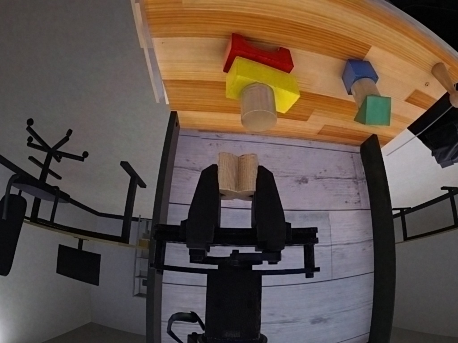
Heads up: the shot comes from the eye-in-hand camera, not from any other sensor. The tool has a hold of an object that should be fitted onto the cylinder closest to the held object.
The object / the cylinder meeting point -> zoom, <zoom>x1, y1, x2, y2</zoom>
<zoom>170, 70, 330, 230</zoom>
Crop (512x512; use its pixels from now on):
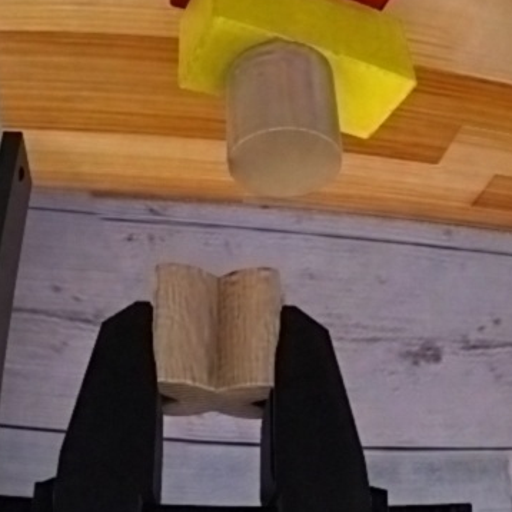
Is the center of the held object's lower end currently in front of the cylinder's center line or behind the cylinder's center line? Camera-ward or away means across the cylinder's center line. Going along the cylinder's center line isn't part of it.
In front
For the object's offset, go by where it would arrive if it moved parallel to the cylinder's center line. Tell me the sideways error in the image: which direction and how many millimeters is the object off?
Left, 16.1 mm
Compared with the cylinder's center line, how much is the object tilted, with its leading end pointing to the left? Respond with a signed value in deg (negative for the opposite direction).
-0.3
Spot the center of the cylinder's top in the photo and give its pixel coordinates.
(285, 165)
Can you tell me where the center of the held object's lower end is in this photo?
(216, 291)
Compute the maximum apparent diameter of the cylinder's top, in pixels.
117 px
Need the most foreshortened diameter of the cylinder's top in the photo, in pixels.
69 px
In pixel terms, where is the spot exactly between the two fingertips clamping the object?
(215, 332)
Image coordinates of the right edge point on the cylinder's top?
(343, 165)
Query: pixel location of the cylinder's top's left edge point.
(226, 166)
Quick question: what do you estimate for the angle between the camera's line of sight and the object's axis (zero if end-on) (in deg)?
64.6°
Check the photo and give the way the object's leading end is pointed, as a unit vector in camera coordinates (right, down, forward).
[0.04, -0.92, 0.38]
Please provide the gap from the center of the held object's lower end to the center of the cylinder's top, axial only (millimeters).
35.7 mm
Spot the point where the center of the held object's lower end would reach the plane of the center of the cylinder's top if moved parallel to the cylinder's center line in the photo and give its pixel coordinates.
(218, 157)
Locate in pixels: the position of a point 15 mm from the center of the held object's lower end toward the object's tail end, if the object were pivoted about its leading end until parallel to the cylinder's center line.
(215, 357)
